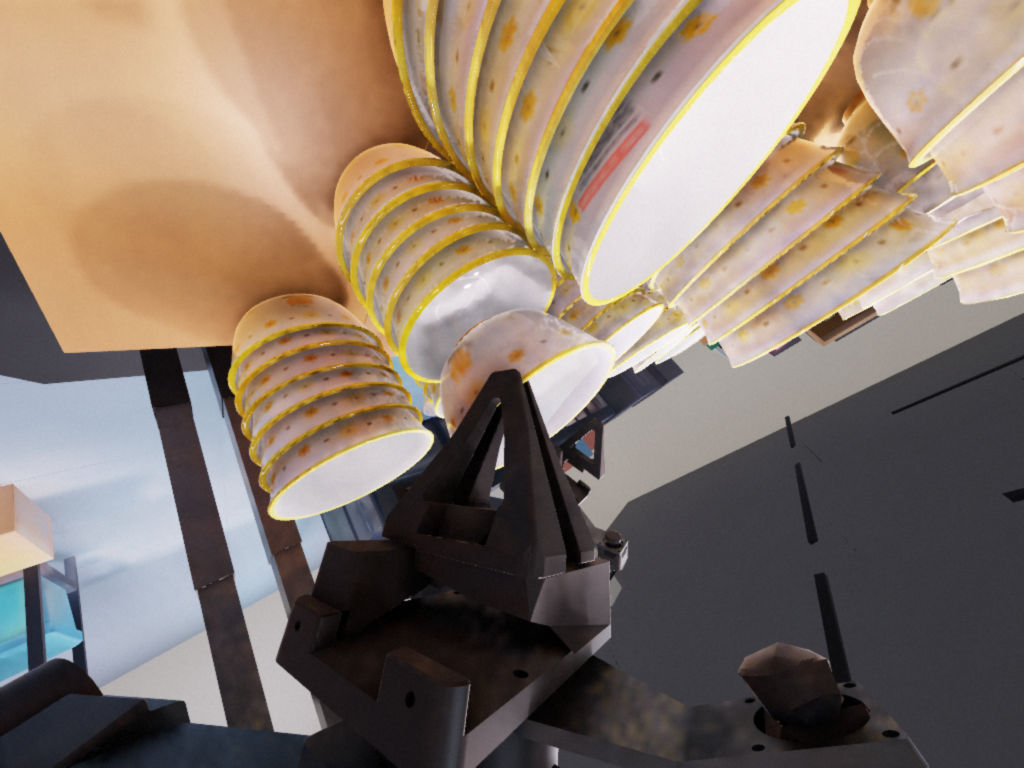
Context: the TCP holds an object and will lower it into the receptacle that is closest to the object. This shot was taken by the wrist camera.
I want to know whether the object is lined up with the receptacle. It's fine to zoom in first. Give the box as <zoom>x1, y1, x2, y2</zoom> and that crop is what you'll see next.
<zoom>360, 200, 620, 460</zoom>
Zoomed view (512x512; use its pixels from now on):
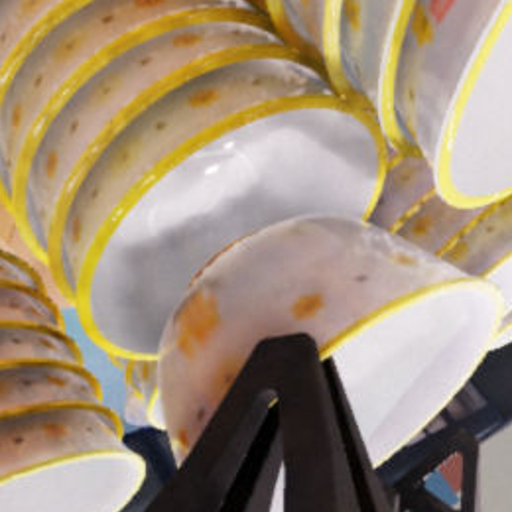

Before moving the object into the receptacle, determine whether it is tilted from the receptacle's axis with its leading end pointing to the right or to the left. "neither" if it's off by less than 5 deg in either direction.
neither

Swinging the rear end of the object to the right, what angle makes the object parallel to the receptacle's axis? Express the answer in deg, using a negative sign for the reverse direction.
-4

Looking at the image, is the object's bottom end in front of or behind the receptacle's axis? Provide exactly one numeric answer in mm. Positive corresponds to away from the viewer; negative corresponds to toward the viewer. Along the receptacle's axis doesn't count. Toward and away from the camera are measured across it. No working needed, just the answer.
+15.2

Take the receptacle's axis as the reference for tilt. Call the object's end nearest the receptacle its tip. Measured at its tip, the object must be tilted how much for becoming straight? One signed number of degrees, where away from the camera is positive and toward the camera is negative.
-8°
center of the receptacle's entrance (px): (247, 250)
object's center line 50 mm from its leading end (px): (329, 390)
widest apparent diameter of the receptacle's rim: 335 px
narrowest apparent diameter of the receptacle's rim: 172 px
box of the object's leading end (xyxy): [175, 223, 318, 351]
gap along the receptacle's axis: 6.4 mm
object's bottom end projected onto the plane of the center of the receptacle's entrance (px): (241, 279)
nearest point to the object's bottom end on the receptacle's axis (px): (256, 264)
